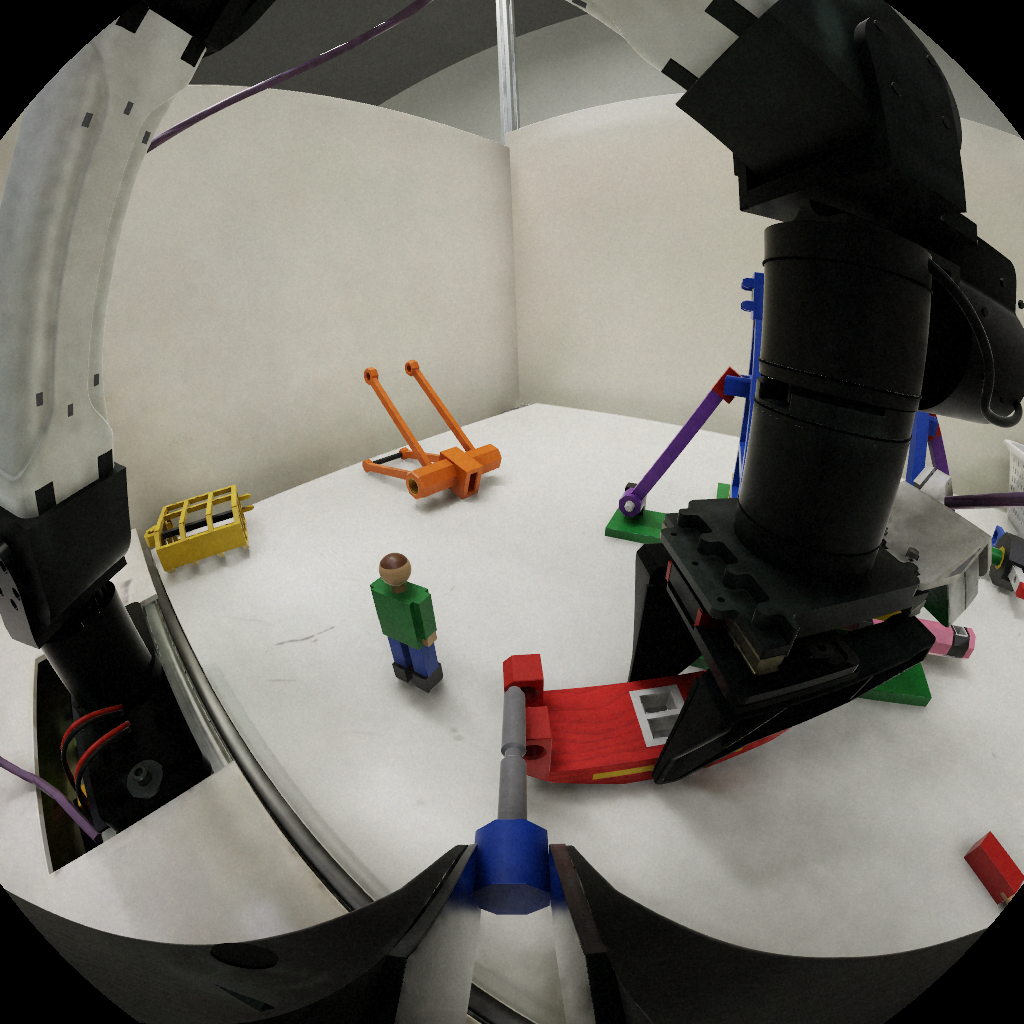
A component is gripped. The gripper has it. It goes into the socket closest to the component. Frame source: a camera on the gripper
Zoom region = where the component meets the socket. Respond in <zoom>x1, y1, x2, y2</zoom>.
<zoom>440, 630, 580, 770</zoom>
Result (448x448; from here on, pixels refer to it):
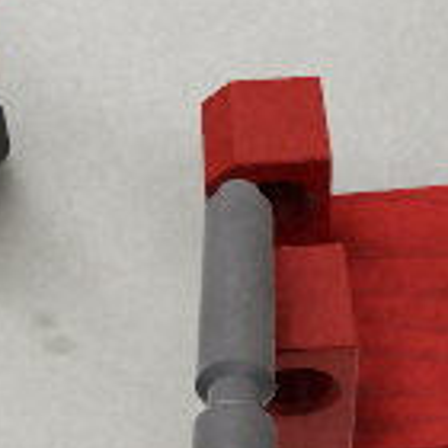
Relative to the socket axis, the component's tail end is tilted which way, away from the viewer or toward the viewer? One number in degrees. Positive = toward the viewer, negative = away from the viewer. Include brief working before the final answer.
If it were straight, the component would be seen about 51° from end-on
It's seen about 36° from end-on
Its tail end leans 51 - 36 = 15° toward the viewer, so its leading end points away from the viewer
Final answer: 15
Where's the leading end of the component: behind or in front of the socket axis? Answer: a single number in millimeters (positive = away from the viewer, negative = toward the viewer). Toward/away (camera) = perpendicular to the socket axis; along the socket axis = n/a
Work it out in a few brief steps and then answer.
Leading end at (238, 194), socket at (276, 205)
Gap along the axis ≈ 5.8 mm
Pushed straight in, it lands at (235, 159)
Its miss has a component of 49.9 px toward the viewer
Scale that way ≈ 4.98 px/mm
Offset = 49.9 / 4.98 = 10.0 mm
Final answer: -10.0
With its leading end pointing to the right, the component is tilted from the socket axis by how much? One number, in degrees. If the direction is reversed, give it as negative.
3
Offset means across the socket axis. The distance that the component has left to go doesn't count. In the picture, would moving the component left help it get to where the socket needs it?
No
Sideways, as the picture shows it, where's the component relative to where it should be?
Too far left
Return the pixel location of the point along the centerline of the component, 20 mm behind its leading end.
(236, 299)
